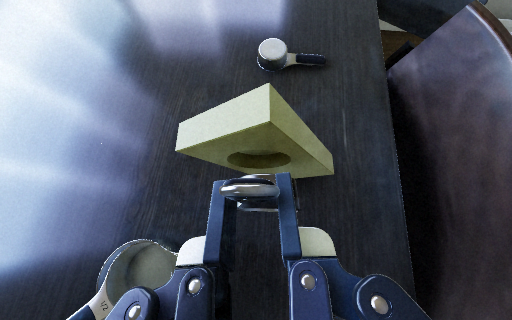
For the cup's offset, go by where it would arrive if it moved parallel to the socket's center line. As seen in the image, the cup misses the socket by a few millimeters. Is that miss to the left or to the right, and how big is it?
To the right, 5.6 mm
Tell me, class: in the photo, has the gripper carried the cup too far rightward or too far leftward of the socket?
It has carried it too far rightward.
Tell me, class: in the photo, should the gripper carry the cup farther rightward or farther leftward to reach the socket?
It should carry it farther leftward.
